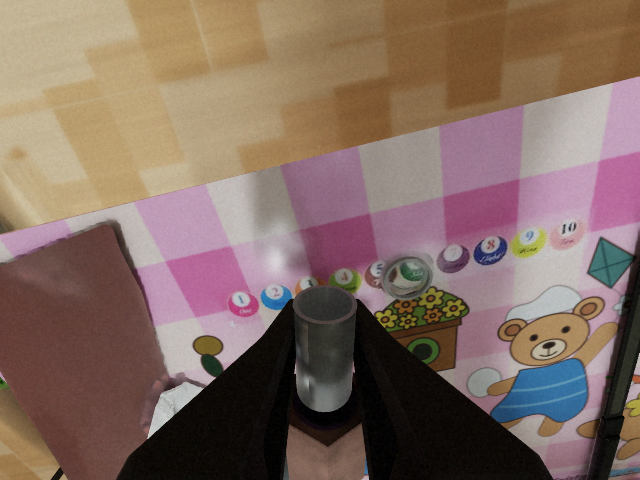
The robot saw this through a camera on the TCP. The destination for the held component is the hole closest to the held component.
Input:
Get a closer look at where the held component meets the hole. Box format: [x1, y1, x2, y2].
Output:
[210, 250, 400, 440]
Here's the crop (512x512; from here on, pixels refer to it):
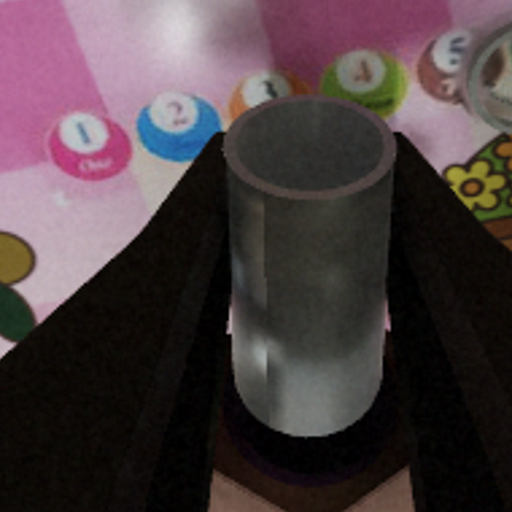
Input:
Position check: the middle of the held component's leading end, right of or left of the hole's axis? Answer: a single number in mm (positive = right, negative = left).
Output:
-0.4
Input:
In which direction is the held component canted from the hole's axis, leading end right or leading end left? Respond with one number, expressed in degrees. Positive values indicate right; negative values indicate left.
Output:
-1
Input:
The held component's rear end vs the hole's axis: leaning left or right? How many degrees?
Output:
1 degree right
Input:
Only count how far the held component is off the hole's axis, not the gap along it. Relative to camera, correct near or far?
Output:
Near
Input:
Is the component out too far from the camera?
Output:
Yes
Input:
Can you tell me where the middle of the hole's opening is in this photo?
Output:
[310, 393]
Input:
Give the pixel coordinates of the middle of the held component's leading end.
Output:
[307, 363]
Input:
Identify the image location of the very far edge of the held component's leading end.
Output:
[307, 303]
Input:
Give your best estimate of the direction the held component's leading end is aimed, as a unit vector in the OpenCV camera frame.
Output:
[0.00, 0.92, 0.38]
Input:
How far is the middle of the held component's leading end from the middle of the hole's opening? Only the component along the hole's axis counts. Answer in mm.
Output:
3.4 mm
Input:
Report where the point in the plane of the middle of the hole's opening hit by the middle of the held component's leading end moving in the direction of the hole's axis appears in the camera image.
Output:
[307, 377]
